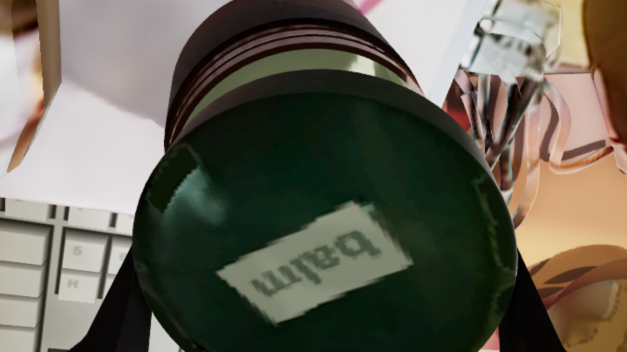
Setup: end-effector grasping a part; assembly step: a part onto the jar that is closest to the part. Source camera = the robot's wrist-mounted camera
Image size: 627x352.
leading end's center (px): [323, 234]
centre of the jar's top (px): [307, 175]
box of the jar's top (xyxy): [166, 42, 440, 278]
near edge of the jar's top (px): [270, 47]
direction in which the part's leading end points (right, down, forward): [0.09, -0.45, 0.89]
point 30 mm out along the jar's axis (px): [329, 248]
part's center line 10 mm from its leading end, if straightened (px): [331, 263]
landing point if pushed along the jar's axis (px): [309, 186]
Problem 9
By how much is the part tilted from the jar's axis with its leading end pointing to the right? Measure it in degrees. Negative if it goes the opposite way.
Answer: 12.5
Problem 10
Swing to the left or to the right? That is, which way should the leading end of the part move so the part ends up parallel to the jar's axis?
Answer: left
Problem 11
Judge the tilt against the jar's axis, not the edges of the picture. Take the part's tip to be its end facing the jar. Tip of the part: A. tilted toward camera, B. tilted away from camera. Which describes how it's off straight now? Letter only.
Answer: B
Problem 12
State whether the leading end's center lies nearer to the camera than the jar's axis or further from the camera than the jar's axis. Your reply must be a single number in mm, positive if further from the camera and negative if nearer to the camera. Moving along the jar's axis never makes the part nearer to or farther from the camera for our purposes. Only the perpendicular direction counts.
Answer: 3.4
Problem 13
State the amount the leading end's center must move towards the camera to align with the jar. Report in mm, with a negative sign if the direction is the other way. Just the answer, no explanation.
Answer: 3.4
